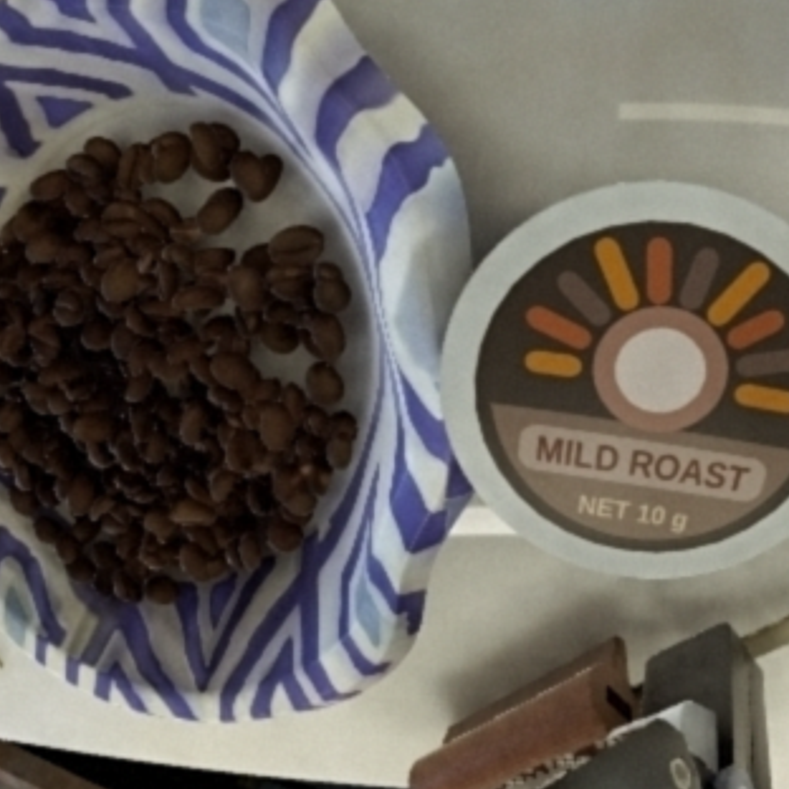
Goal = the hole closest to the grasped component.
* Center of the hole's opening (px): (619, 704)
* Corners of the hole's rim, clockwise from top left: (606, 683), (631, 707), (631, 724), (605, 700)
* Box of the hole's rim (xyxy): [605, 683, 631, 724]
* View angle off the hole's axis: 62°
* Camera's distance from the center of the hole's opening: 14.5 cm

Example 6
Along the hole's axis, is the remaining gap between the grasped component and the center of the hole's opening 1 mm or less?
Yes
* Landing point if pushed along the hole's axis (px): (636, 697)

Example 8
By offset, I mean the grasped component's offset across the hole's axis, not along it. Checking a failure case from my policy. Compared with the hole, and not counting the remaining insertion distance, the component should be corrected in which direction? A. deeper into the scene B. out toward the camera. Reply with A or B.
B

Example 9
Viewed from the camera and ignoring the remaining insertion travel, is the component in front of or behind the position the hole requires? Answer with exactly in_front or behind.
behind

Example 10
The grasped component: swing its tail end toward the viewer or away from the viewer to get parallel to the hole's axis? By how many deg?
Away, 1°

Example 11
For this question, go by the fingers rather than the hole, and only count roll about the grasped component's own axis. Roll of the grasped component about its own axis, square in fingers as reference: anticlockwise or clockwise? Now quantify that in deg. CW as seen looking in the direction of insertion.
Hard to tell from this view: probably between 45° clockwise and 1° clockwise. I'd look again from closer, or from another side.

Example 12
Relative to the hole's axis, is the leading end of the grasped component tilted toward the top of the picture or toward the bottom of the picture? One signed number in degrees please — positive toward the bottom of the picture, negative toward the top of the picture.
-1

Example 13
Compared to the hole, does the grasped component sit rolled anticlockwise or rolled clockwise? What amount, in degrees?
Hard to tell from this view: probably between 37° clockwise and 8° anticlockwise. A closer look or another angle would help.
